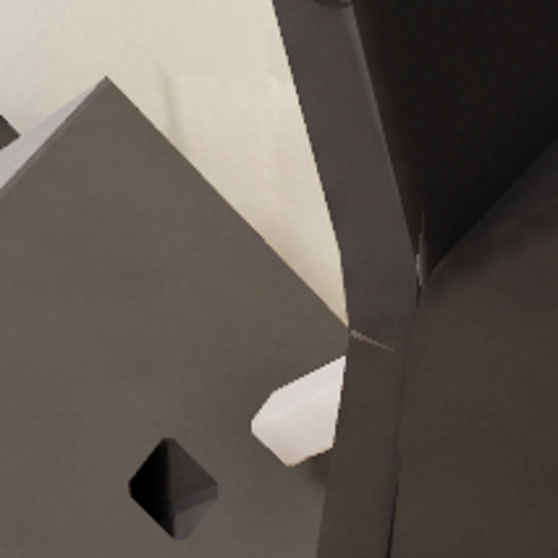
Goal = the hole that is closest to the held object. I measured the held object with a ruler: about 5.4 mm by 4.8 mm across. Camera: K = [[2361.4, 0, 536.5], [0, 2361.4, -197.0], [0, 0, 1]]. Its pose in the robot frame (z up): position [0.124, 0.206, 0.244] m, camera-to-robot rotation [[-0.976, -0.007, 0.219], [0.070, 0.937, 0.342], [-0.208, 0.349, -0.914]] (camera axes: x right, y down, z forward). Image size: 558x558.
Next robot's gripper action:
Move the held object 1 mm toward the bottom of the picture and 2 mm nearer to the camera. Then guide it straight in.
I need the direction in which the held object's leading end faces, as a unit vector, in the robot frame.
[0.70, 0.60, -0.38]
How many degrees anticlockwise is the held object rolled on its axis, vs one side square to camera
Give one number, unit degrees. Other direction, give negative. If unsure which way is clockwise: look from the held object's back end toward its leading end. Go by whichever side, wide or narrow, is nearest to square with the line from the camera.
+24
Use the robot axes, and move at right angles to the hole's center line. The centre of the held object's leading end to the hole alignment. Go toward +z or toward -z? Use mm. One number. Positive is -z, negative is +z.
-2
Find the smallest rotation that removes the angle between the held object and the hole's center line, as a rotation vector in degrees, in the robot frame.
[0, -1, -2]
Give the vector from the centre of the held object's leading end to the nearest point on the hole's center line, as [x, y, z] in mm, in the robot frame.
[0.5, 0.5, 2.0]
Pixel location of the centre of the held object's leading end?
(283, 428)
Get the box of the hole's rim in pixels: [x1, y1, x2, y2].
[123, 431, 223, 547]
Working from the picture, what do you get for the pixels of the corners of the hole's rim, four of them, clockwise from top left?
(167, 431), (223, 489), (181, 547), (123, 488)
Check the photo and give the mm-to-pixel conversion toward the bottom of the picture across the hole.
11.0
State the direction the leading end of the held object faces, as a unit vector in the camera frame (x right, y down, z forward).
[-0.56, 0.43, 0.71]
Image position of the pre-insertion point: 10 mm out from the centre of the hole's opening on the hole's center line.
(228, 465)
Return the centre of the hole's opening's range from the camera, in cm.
23.0 cm
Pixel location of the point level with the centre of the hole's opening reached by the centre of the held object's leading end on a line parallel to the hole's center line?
(186, 471)
